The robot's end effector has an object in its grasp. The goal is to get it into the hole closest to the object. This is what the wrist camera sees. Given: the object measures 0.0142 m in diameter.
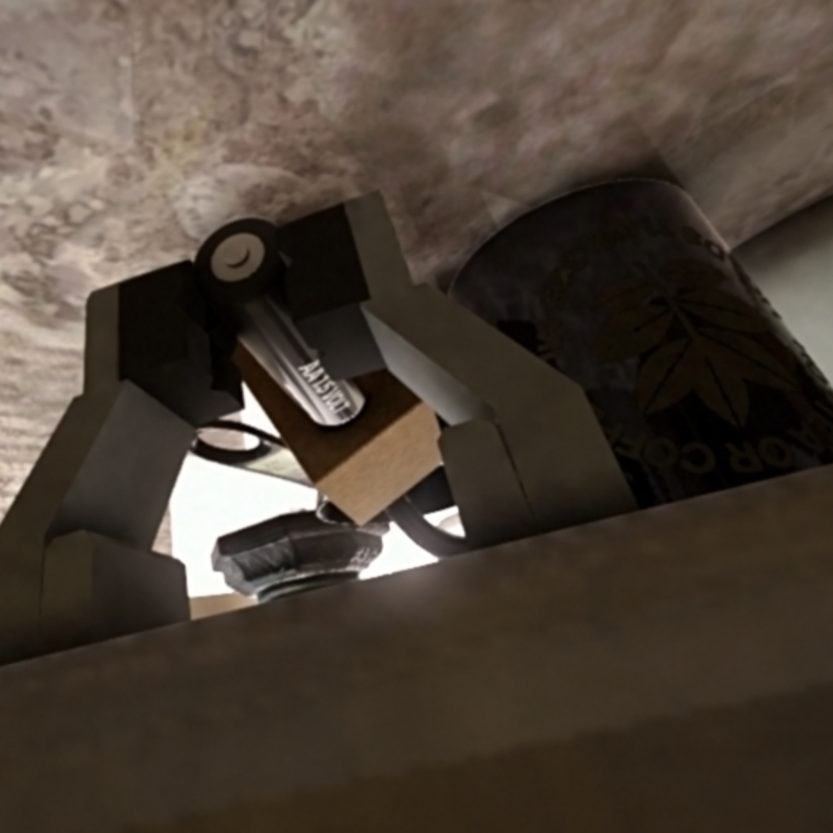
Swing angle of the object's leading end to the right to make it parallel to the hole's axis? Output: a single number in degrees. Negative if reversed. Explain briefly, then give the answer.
Leading end at (333, 392)
50 mm back along its center line: (235, 254)
If it were straight, that would be at (239, 253)
The difference has a component of 3.7 px to the left
At about 7.1 px/mm, that's 3.7 / 7.1 = 0.5 mm
Its tail end leans asin(0.5 / 50) = 1° that way, so its leading end points to the right
Answer: -1

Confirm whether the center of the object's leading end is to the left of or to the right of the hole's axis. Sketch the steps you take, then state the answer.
Leading end at (333, 392), hole at (331, 391)
Gap along the axis ≈ 2.3 mm
Pushed straight in, it lands at (336, 397)
Its miss has a component of 5.3 px to the right
Scale that way ≈ 4.68 px/mm
Offset = 5.3 / 4.68 = 1.1 mm
Answer: right

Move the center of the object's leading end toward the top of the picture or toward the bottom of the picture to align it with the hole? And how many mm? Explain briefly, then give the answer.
Leading end at (333, 392), hole at (331, 391)
Gap along the axis ≈ 2.3 mm
Pushed straight in, it lands at (336, 397)
Its miss has a component of 6.3 px toward the bottom of the picture
Scale that way ≈ 4.46 px/mm
Offset = 6.3 / 4.46 = 1.4 mm
Answer: up, 1.4 mm
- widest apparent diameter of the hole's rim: 84 px
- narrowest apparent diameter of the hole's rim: 75 px
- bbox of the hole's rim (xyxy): [291, 353, 372, 431]
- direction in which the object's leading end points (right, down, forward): [0.30, 0.46, 0.84]
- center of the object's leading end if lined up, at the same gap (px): (328, 387)
